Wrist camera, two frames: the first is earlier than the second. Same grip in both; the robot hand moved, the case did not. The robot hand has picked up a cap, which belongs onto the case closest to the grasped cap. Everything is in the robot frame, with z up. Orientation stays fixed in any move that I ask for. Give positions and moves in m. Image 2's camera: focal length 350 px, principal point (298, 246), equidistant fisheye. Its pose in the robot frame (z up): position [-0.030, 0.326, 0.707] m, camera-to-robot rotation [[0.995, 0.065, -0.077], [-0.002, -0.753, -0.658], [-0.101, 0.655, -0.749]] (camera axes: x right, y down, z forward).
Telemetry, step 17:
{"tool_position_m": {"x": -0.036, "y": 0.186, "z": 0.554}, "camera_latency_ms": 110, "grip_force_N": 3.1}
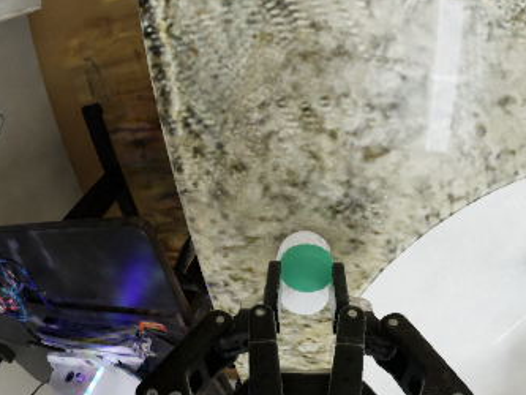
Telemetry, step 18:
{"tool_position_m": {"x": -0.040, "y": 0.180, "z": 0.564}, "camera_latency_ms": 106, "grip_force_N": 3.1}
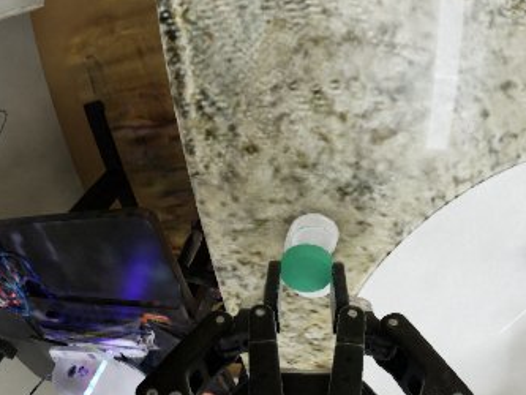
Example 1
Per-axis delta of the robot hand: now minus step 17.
{"x": -0.004, "y": -0.006, "z": 0.010}
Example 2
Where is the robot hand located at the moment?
{"x": -0.040, "y": 0.180, "z": 0.564}
